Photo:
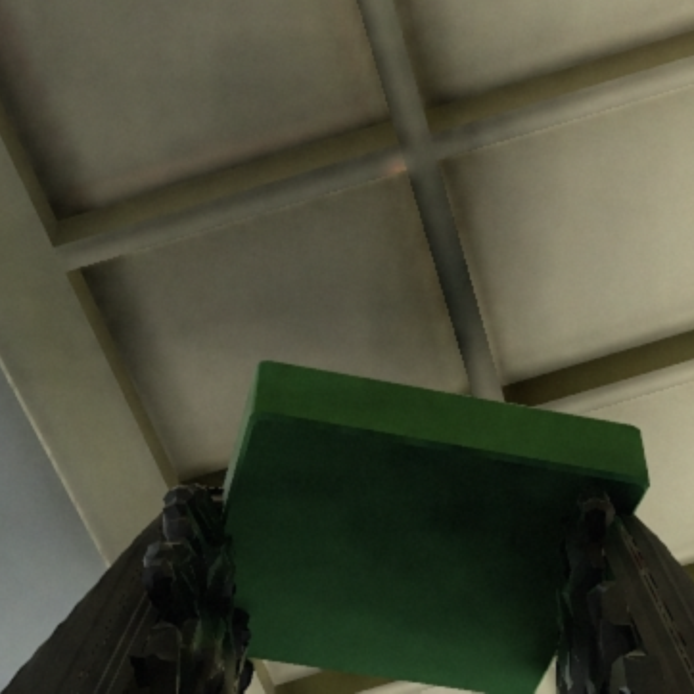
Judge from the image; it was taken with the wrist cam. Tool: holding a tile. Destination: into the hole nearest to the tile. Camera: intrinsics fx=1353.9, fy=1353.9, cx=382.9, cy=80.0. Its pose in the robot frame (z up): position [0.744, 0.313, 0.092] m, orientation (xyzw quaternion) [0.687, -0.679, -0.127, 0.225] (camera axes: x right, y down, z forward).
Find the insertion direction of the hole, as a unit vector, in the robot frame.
[0.00, 0.00, -1.00]
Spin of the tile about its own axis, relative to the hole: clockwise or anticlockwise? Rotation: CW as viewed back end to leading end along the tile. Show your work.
Across its leading end, its midline runs from [223, 482] to [581, 542]
Matched to the hole, that would run from [230, 538] to [588, 485]
So it's rolled about 28° clockwise
=> Clockwise
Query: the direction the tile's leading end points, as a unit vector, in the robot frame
[0.11, -0.14, -0.98]
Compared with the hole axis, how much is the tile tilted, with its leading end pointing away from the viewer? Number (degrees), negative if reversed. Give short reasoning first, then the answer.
Leading end at [405, 512]
10 mm back along its center line: [405, 642]
If it were straight, that would be at [428, 631]
The difference has a component of 9.4 px away from the viewer
At about 10.4 px/mm, that's 9.4 / 10.4 = 0.9 mm
Its back end leans asin(0.9 / 10) = 5° that way, so its leading end points toward the viewer
=> -5
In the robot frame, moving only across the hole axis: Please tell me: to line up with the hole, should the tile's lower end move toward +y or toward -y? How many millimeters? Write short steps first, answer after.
Move to the right ≈ -7.2 mm, along [0.14, -0.99, 0.00]
Move away from the viewer ≈ -0.6 mm, along [-0.99, -0.14, 0.00]
y: -7.2 × -0.99 + -0.6 × -0.14 = 7.2 mm
=> +y, 7.2 mm
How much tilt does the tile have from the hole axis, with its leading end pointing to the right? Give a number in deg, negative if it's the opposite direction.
9
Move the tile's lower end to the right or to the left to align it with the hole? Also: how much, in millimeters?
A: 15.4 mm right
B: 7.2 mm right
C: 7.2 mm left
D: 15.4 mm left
C
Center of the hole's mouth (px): [285, 351]
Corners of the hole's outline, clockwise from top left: [60, 269], [407, 168], [484, 423], [178, 512]
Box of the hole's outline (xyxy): [60, 168, 484, 512]
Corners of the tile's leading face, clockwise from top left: [258, 355], [643, 424], [527, 643], [194, 591]
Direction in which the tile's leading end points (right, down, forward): [0.02, -0.57, 0.82]
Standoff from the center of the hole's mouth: 18.3 mm
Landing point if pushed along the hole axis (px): [373, 343]
